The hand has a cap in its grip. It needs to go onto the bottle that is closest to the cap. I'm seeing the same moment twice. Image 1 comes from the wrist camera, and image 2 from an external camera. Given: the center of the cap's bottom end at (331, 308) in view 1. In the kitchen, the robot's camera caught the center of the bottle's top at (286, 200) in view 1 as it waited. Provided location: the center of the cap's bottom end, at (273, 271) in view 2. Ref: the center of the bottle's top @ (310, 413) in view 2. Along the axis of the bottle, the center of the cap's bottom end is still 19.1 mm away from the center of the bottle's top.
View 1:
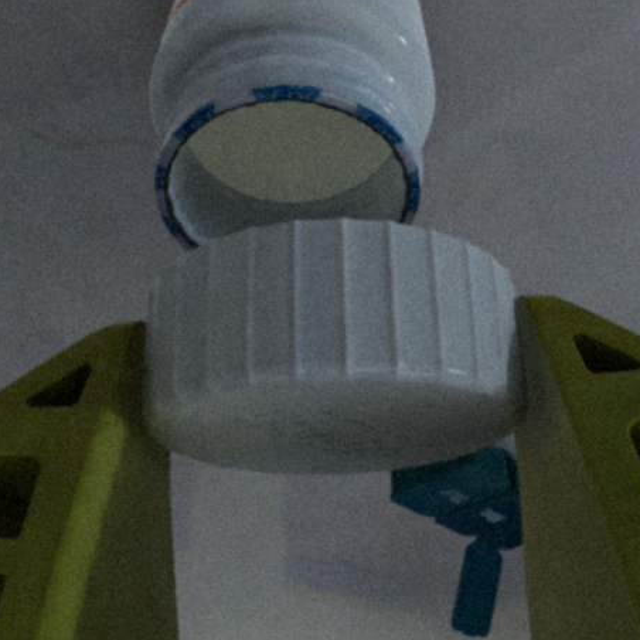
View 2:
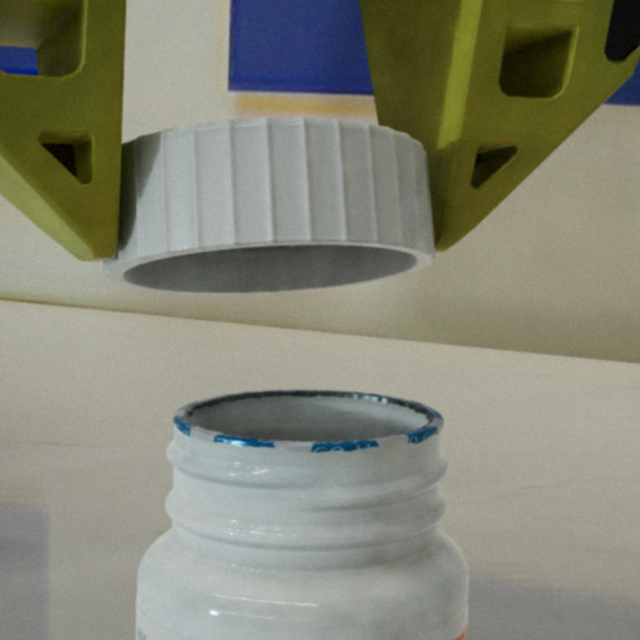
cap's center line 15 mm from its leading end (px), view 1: (336, 435)
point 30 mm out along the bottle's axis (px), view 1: (280, 392)
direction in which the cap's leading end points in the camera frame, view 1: [-0.06, -0.90, 0.42]
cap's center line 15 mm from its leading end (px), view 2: (266, 157)

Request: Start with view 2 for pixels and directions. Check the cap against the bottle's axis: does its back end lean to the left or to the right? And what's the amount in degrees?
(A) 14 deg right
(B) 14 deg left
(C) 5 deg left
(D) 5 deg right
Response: C

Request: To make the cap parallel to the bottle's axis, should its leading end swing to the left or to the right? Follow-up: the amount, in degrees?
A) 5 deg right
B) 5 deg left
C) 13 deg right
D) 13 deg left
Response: B

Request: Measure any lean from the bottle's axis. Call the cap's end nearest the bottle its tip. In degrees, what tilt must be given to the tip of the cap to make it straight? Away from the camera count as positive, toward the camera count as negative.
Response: +15°

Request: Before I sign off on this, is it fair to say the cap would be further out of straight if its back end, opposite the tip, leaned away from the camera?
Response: Yes

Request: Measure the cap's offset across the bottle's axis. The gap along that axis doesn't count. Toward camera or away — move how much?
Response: 2 mm away from the camera.

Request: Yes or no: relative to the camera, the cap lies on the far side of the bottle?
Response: No

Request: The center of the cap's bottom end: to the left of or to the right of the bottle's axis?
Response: left

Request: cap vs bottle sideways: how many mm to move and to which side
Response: 5 mm, right
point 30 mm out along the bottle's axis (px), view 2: (316, 187)
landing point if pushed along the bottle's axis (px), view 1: (329, 196)
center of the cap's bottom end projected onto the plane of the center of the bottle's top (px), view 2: (269, 416)
